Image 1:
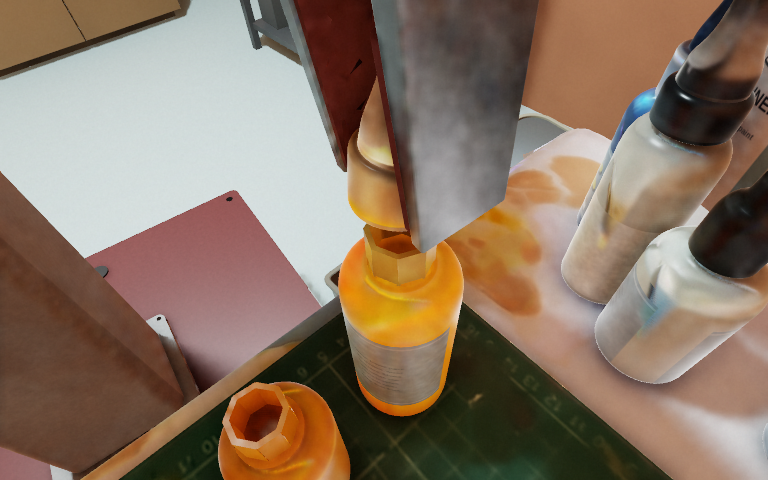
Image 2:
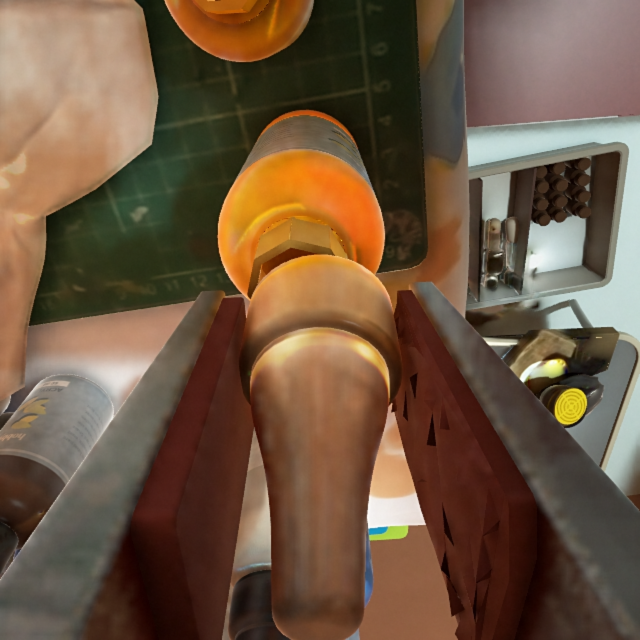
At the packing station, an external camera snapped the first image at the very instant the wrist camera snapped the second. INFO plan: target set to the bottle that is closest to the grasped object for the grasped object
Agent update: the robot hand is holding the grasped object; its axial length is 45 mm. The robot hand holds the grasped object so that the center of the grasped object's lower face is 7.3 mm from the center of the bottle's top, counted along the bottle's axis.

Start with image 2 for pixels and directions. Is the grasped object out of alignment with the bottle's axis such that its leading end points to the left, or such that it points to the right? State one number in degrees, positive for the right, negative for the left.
+1

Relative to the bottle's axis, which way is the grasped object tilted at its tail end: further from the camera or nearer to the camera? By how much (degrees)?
further, 4 deg

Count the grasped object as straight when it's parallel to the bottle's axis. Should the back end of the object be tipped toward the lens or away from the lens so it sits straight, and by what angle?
Toward the lens, 4°

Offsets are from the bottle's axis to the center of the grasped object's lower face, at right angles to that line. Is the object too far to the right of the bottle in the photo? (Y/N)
Y

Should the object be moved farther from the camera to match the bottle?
No

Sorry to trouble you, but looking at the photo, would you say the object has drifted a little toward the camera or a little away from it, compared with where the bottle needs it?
away
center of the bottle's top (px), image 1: [400, 229]
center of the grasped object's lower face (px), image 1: [396, 196]
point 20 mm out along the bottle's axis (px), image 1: [399, 164]
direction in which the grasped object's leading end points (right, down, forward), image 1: [-0.03, 0.66, 0.75]
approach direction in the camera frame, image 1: [0.04, 0.64, 0.77]
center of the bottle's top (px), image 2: [298, 288]
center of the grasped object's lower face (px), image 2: [320, 317]
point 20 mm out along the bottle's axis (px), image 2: [294, 355]
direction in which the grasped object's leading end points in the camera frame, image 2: [0.00, -0.58, 0.82]
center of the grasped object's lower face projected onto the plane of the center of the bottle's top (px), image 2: [320, 295]
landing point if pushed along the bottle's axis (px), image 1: [397, 217]
